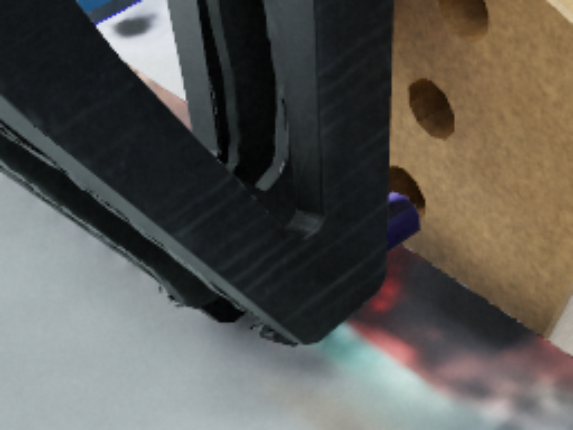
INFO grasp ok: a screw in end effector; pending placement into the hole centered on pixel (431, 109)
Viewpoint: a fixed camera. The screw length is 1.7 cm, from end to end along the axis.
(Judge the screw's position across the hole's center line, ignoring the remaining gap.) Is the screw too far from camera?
Yes
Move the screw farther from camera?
No
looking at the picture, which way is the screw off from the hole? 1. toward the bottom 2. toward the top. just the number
1
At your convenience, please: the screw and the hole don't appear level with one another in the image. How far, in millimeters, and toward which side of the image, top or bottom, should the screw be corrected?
Toward the top, 7.6 mm
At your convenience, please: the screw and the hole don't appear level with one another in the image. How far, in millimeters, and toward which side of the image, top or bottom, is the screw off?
Toward the bottom, 7.6 mm
